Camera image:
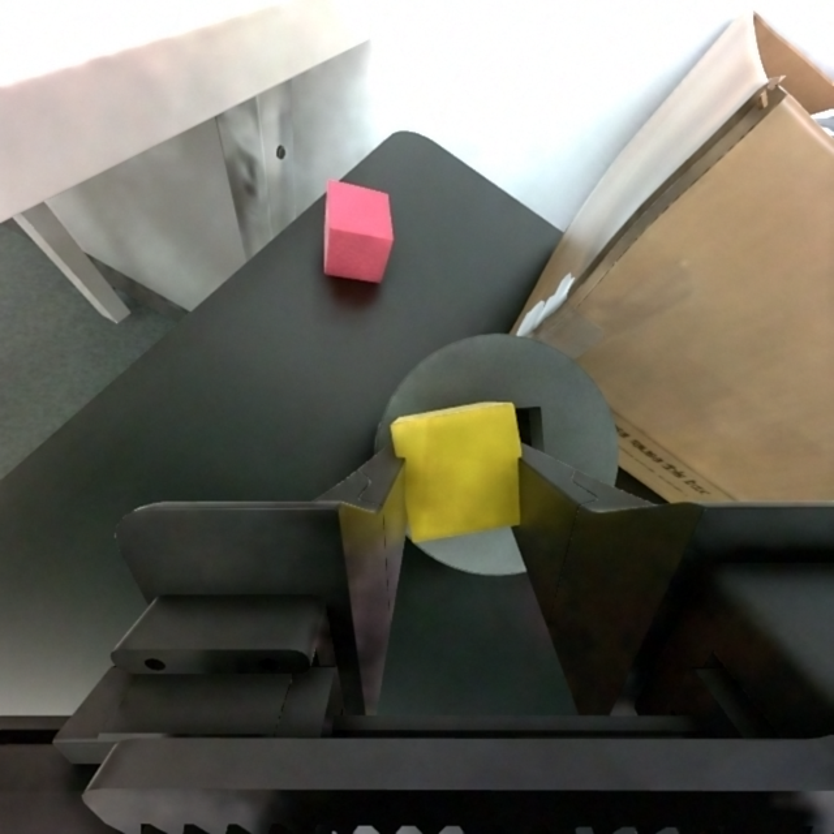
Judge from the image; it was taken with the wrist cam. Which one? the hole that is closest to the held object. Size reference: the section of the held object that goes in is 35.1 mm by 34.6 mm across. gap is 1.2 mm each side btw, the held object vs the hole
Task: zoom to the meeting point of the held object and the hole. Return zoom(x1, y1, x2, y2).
zoom(270, 280, 590, 600)
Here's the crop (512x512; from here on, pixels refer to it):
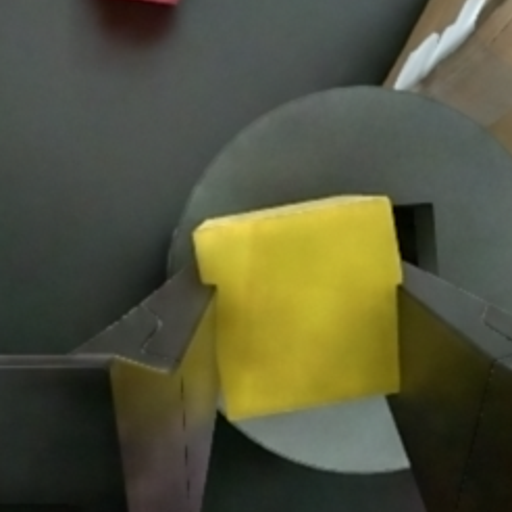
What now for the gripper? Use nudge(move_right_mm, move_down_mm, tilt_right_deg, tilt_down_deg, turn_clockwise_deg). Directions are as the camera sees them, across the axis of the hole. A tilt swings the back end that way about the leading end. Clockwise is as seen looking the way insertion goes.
nudge(19.3, 1.7, 1, -1, 5)
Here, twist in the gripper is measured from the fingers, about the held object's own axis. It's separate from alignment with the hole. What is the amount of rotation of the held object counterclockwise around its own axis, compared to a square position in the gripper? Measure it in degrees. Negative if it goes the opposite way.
10
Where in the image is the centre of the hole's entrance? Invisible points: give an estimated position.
(364, 283)
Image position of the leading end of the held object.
(286, 276)
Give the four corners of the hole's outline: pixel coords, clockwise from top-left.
(282, 216), (433, 201), (444, 349), (295, 363)
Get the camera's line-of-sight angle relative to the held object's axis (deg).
11°
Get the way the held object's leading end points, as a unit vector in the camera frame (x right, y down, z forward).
[0.01, -0.06, 1.00]
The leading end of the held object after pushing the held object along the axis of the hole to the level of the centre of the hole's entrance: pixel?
(286, 276)
